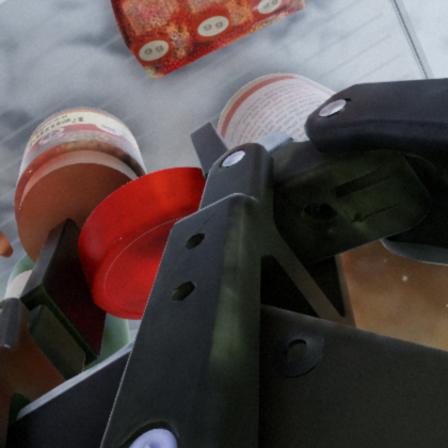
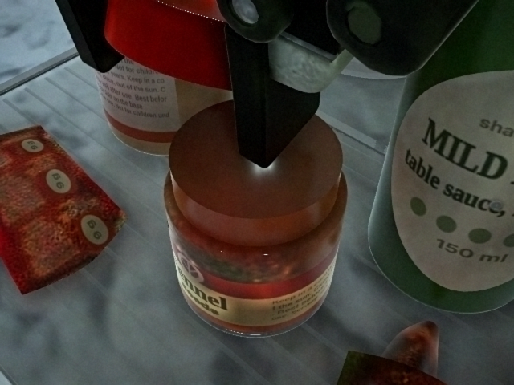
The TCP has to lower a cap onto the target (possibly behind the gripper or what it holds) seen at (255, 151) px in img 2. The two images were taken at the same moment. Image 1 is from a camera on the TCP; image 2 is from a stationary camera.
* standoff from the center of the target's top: 15 mm
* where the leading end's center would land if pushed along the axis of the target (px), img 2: x=208, y=104
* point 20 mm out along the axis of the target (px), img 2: x=255, y=79
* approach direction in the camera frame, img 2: [0.00, 0.67, 0.74]
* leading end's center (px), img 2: x=204, y=52
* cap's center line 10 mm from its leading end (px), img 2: x=213, y=8
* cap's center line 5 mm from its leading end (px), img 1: x=165, y=243
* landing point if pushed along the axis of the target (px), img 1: x=149, y=201
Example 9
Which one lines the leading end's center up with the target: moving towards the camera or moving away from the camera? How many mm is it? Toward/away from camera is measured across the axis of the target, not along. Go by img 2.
towards, 18 mm
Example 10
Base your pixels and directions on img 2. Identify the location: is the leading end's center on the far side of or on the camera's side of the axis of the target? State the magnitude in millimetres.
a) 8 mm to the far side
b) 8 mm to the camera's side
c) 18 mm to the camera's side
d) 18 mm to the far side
d
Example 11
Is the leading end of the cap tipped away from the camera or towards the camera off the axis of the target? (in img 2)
towards
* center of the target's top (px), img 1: x=84, y=223
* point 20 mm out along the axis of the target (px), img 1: x=86, y=264
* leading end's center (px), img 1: x=158, y=228
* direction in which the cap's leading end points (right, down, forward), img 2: [-0.25, 0.84, 0.49]
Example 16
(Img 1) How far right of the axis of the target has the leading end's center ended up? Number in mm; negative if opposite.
20
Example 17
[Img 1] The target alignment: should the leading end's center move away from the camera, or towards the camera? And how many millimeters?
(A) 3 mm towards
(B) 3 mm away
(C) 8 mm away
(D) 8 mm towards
B
